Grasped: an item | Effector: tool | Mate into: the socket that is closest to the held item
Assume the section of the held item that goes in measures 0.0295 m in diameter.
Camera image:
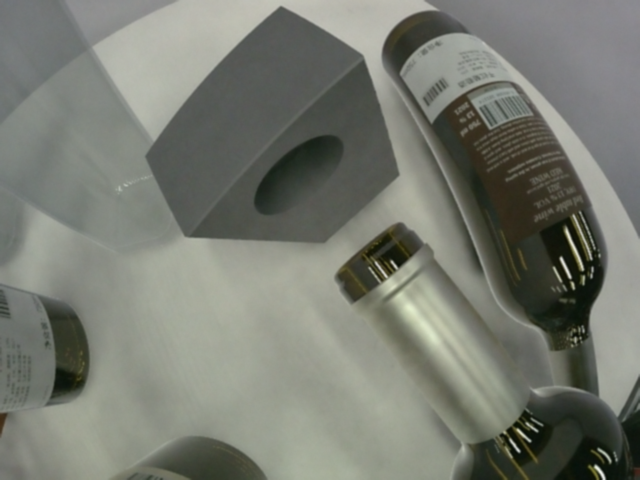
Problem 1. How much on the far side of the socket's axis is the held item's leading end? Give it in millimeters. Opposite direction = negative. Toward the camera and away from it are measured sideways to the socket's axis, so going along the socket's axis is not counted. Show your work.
Leading end at [366, 248], socket at [301, 177]
Gap along the axis ≈ 25.3 mm
Pushed straight in, it lands at [315, 187]
Its miss has a component of 16.4 px away from the camera
Scale that way ≈ 1.35 px/mm
Offset = 16.4 / 1.35 = 12.1 mm
Answer: +12.1

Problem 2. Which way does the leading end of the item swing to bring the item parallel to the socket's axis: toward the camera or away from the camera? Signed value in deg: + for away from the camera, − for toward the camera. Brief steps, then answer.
If it were straight, the item would be seen about 84° from end-on
It's seen about 85° from end-on
Its back end leans 85 - 84 = 1° away from the camera, so its leading end points toward the camera
Answer: +1
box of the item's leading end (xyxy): [330, 218, 401, 277]
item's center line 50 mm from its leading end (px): [464, 373]
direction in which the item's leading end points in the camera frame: [-0.61, -0.76, 0.21]
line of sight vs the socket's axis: 64°
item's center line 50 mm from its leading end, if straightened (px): [466, 373]
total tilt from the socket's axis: 1°
